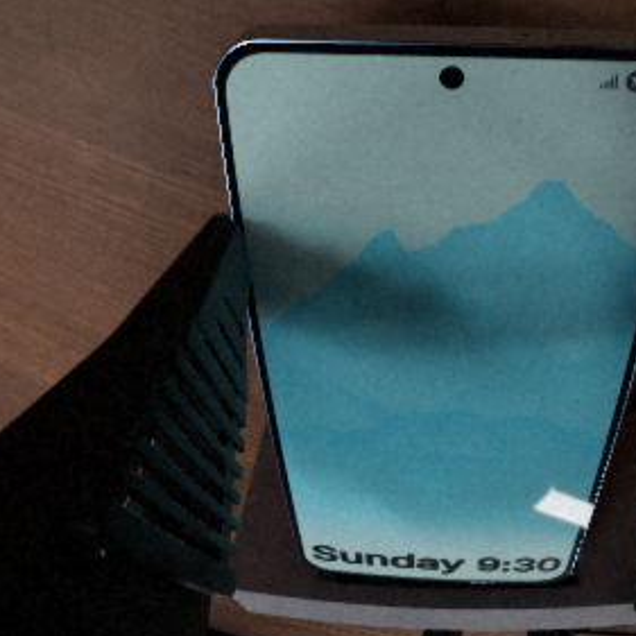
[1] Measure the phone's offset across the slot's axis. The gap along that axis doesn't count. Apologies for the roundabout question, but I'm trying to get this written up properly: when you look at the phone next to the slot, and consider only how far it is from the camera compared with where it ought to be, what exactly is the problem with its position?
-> It's too close to the camera

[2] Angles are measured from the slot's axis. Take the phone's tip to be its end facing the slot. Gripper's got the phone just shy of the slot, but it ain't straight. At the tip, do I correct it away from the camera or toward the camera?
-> Away

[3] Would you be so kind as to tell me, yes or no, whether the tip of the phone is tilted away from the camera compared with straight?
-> No

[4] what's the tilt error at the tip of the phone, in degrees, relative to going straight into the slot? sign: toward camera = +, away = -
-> +6°

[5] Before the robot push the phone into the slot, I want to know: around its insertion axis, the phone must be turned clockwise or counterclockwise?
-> Clockwise

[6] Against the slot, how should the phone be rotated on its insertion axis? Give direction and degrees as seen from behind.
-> Clockwise 2°

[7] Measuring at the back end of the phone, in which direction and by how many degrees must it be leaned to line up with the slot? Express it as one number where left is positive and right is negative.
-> +12°

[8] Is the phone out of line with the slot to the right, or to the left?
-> left
